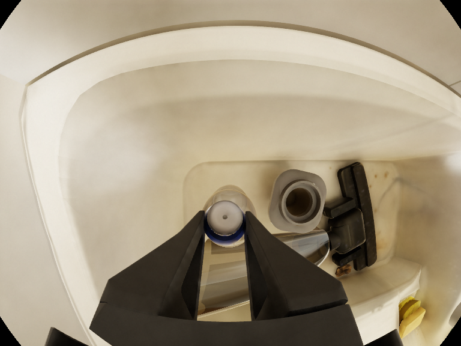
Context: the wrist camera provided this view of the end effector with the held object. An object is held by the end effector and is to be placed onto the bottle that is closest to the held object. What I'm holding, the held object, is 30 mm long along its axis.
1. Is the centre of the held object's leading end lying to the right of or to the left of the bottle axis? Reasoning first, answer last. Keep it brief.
Leading end at (224, 225), bottle at (228, 234)
Gap along the axis ≈ 15.8 mm
Pushed straight on, it lands at (225, 220)
Its miss has a component of 3.8 px to the left
Scale that way ≈ 1.34 px/mm
Offset = 3.8 / 1.34 = 2.8 mm
So: Left
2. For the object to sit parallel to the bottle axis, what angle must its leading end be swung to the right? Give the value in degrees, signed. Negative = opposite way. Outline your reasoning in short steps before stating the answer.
Leading end at (224, 225)
30 mm back along its center line: (224, 217)
If it were straight, that would be at (222, 240)
The difference has a component of 0.1 px to the right
At about 1.99 px/mm, that's 0.1 / 1.99 = 0.1 mm
Its tail end leans asin(0.1 / 30) = 0° that way
So: 0
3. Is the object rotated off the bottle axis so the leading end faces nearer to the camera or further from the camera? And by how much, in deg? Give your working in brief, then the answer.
Leading end at (224, 225)
30 mm back along its center line: (224, 217)
If it were straight, that would be at (222, 240)
The difference has a component of 22.5 px nearer to the camera
At about 1.88 px/mm, that's 22.5 / 1.88 = 12.0 mm
Its tail end leans asin(12.0 / 30) = 24° that way, so its leading end points further from the camera
So: 24° further
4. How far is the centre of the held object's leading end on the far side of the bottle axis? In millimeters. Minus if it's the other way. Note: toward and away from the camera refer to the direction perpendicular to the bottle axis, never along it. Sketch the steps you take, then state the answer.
Leading end at (224, 225), bottle at (228, 234)
Gap along the axis ≈ 15.8 mm
Pushed straight on, it lands at (225, 220)
Its miss has a component of 13.9 px nearer to the camera
Scale that way ≈ 1.27 px/mm
Offset = 13.9 / 1.27 = 10.9 mm
So: -10.9
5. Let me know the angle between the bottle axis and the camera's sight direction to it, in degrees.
18
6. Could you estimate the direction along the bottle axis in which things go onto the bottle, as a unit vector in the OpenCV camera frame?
[0.00, 0.02, 1.00]
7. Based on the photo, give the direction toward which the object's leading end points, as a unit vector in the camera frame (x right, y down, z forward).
[-0.03, 0.42, 0.91]
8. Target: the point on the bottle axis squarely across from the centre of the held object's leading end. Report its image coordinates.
(227, 241)
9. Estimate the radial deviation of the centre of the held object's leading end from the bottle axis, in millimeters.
11.3
